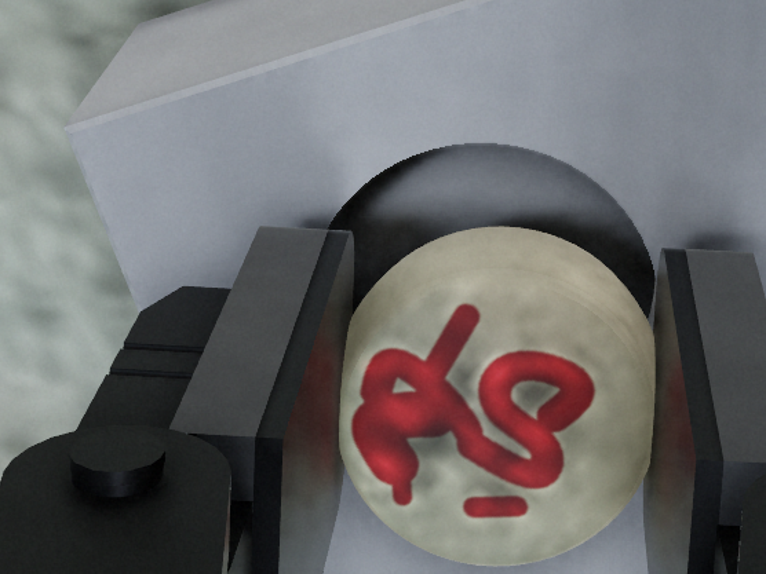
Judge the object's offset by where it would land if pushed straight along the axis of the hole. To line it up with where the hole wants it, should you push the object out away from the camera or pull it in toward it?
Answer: Pull in
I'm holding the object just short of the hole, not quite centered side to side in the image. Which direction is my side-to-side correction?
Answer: Leftward.
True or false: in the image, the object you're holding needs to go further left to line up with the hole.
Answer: True
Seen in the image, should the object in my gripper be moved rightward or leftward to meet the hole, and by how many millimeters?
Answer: Leftward, 2 mm
